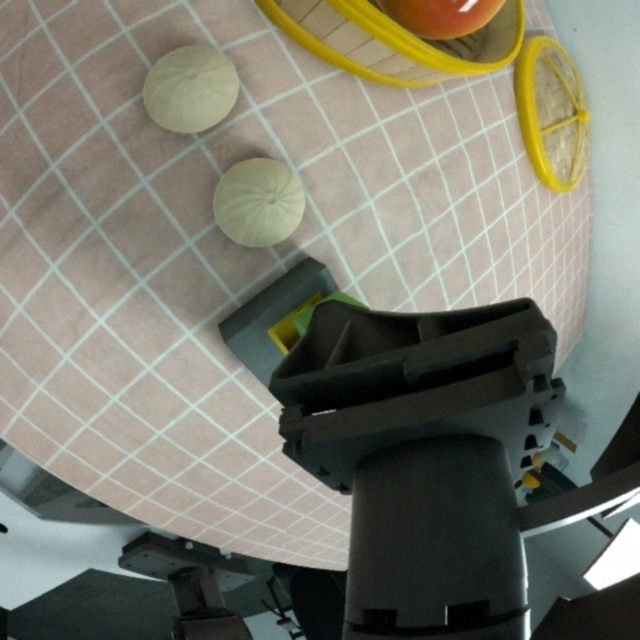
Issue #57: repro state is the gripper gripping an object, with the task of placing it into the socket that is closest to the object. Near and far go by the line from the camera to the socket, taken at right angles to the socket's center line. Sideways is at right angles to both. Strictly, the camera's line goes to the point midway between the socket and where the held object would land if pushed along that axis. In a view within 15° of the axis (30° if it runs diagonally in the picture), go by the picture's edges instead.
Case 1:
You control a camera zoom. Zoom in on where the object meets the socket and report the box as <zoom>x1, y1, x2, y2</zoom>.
<zoom>230, 200, 420, 390</zoom>
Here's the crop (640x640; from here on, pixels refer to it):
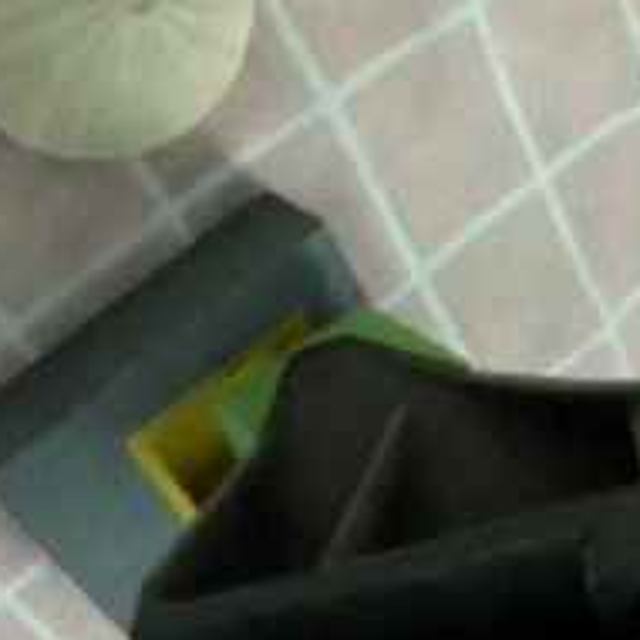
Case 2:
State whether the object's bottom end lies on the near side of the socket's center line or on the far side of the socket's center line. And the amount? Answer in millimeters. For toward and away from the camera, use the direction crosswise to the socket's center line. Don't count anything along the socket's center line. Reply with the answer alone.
near side, 1.2 mm
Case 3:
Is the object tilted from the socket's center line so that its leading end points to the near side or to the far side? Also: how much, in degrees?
0 degrees
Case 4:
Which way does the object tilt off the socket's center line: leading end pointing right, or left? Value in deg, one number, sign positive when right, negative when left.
-1
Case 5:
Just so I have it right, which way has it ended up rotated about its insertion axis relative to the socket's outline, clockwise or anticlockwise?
Clockwise
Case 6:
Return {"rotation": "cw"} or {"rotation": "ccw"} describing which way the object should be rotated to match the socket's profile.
{"rotation": "ccw"}
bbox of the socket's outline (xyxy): [143, 327, 373, 560]
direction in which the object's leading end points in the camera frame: [-0.43, -0.38, 0.82]
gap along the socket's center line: 7.5 mm
